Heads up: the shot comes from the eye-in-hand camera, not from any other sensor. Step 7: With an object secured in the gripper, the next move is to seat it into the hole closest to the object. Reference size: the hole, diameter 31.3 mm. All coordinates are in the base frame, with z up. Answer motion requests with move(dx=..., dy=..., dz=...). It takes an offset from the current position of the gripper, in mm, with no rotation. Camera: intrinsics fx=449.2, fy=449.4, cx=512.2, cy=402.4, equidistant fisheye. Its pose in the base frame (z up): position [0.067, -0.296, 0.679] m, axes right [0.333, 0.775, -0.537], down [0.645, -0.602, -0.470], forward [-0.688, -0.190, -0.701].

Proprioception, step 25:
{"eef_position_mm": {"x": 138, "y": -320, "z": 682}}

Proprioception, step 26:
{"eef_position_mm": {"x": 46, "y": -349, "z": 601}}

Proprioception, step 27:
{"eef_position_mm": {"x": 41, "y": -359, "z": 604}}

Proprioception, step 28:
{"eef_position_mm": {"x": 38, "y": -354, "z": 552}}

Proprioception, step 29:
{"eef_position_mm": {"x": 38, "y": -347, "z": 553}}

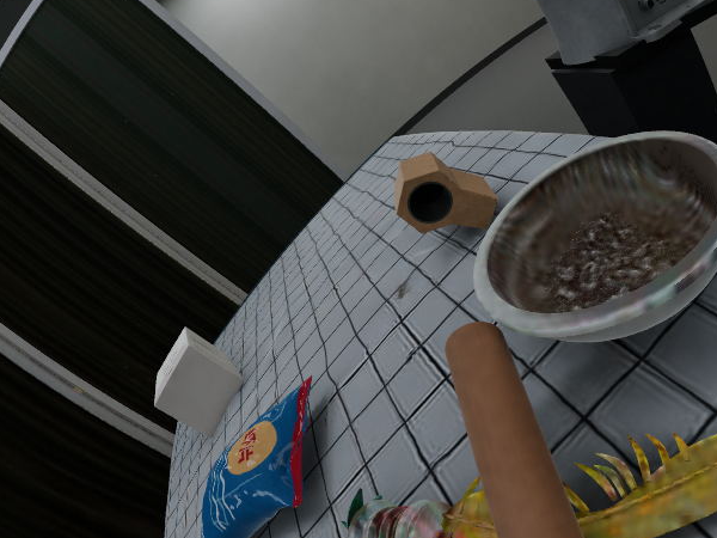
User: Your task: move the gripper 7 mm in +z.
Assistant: move(dx=0, dy=0, dz=7)

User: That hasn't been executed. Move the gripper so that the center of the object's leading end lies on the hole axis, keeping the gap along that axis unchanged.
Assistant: move(dx=0, dy=0, dz=0)
